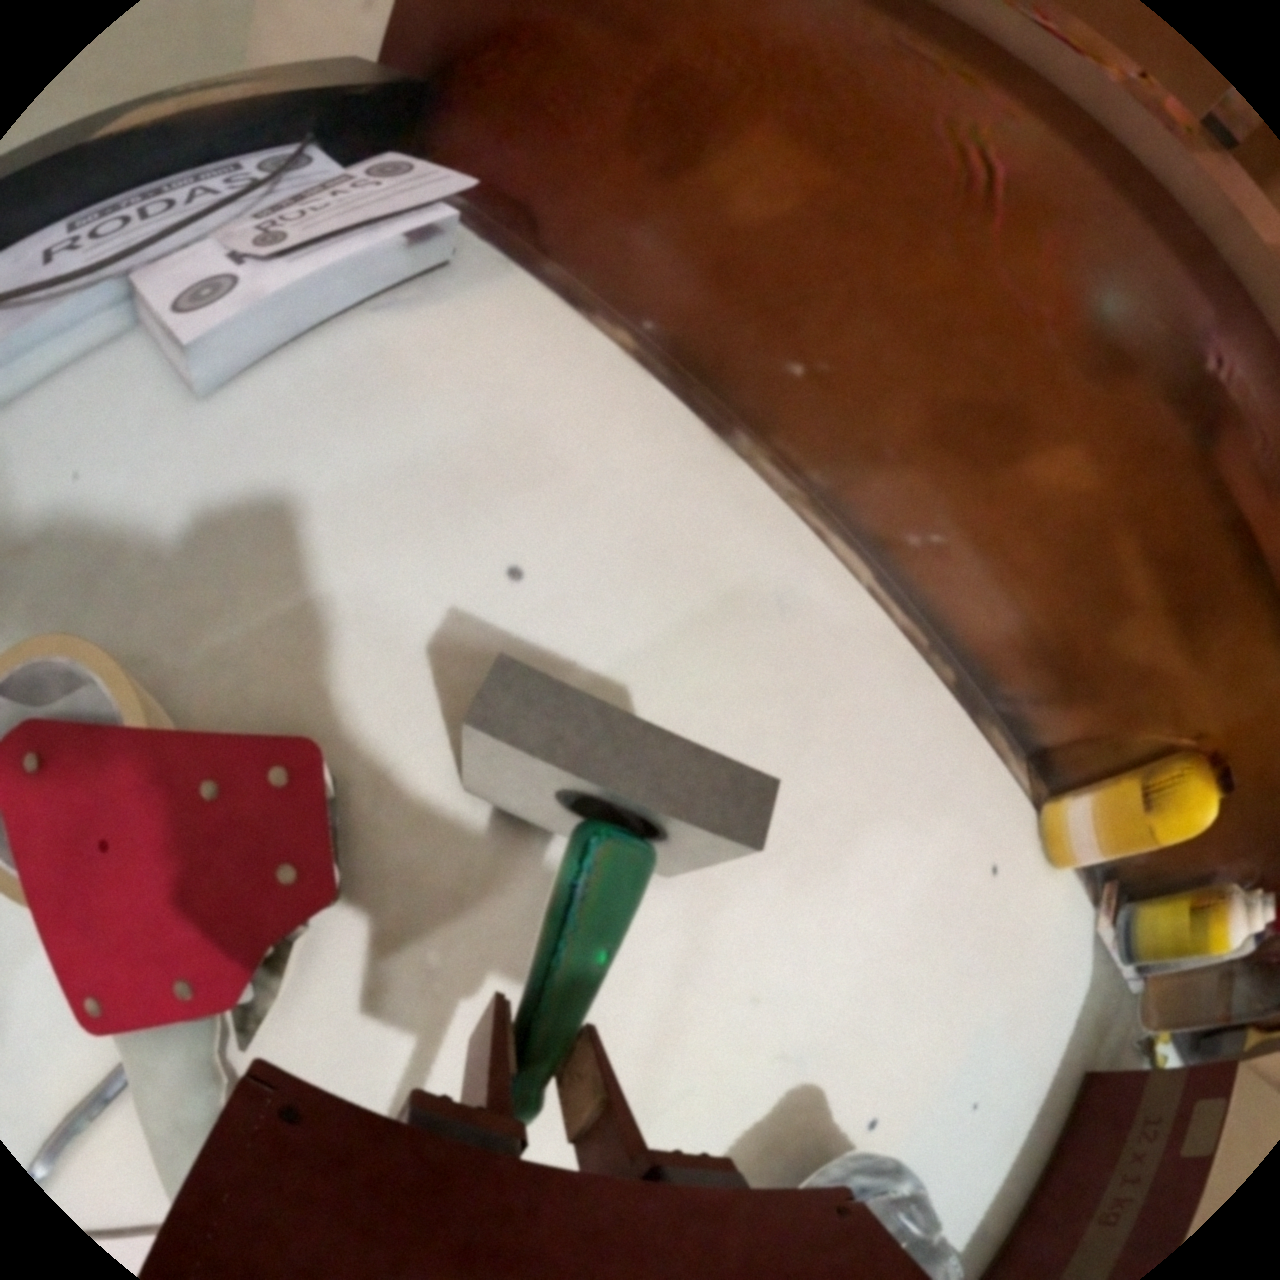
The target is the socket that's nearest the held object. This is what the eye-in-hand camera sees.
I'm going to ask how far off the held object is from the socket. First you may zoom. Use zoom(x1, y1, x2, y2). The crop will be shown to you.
zoom(380, 720, 810, 1150)
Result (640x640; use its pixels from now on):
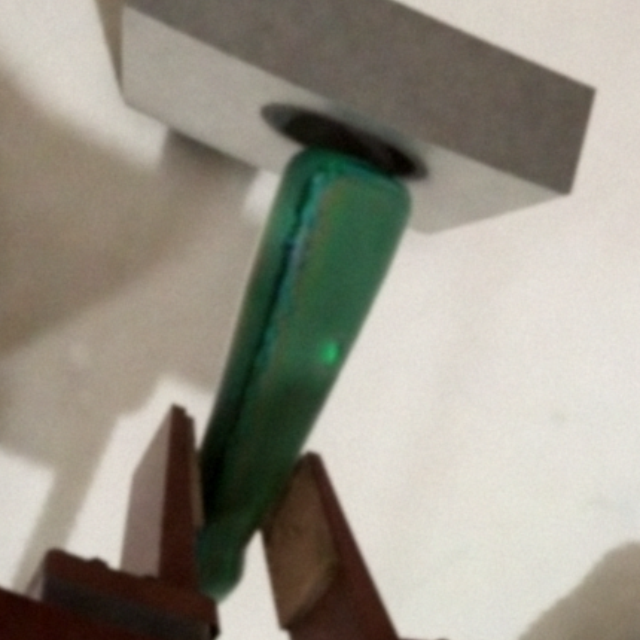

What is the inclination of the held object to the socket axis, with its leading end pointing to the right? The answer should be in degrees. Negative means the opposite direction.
0

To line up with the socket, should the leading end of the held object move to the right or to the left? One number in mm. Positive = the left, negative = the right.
+4.5

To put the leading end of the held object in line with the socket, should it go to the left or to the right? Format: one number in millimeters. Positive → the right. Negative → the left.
-4.5

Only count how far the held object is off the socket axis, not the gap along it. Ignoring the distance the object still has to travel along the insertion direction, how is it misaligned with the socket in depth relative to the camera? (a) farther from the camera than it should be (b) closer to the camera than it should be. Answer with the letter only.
a

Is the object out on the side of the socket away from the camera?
Yes

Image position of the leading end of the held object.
(356, 170)

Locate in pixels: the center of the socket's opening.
(344, 144)

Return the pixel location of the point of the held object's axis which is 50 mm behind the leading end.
(280, 371)

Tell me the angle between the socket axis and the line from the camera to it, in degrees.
75°

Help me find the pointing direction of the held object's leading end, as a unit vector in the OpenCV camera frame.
[0.32, -0.78, 0.54]

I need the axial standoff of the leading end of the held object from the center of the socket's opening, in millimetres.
2.6 mm

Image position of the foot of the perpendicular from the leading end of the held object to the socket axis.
(340, 155)

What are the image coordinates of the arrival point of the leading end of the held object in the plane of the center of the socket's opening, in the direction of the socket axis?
(359, 159)

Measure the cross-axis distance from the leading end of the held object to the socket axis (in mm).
9.1 mm
